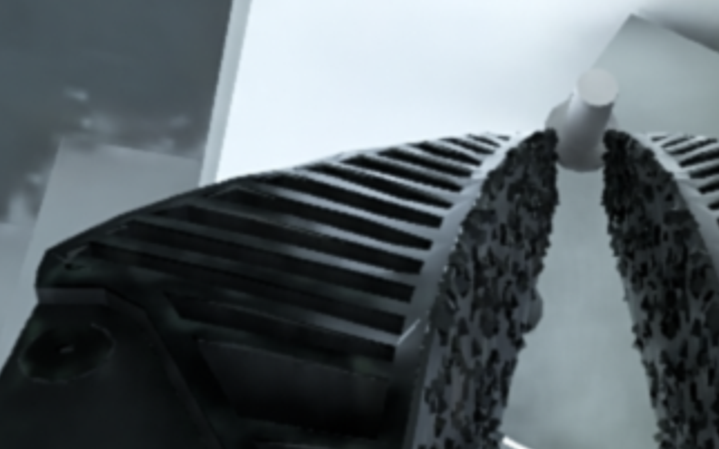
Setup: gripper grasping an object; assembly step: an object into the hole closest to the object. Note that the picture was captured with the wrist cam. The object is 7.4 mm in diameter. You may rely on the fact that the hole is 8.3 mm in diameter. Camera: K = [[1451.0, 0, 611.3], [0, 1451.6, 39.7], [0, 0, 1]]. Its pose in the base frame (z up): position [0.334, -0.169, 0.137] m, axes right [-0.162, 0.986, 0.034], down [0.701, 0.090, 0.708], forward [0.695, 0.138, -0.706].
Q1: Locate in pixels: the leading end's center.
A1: [579, 142]

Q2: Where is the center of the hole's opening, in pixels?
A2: [505, 305]

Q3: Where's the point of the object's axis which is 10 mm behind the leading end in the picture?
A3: [595, 92]

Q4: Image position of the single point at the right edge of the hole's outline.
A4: [543, 313]

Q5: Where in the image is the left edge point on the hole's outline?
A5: [467, 297]

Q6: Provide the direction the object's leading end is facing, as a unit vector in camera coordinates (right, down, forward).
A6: [-0.17, 0.51, 0.85]

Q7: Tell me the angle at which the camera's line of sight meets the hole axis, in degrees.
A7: 35°

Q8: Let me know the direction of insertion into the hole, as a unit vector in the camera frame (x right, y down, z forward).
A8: [-0.16, 0.70, 0.69]

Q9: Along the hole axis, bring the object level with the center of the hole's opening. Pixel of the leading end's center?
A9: [544, 297]

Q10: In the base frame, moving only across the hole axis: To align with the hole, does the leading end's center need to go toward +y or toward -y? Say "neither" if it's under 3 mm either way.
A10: -y

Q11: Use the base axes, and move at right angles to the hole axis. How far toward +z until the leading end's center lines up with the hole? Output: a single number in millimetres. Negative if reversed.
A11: 1.3

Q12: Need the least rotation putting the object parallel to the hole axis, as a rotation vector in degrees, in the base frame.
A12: [0, -14, 0]

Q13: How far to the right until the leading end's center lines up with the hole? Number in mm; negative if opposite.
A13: -3.9

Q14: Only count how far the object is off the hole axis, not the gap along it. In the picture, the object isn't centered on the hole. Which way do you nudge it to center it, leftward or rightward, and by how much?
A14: Leftward, 3.9 mm

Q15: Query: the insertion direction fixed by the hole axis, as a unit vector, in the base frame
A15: [1.00, 0.00, 0.00]

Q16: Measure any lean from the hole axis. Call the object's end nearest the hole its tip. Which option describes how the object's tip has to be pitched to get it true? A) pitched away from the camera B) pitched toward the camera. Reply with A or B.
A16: B

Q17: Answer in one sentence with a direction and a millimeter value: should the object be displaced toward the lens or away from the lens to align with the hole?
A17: It should be displaced 2.0 mm toward the lens.

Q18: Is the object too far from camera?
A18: Yes
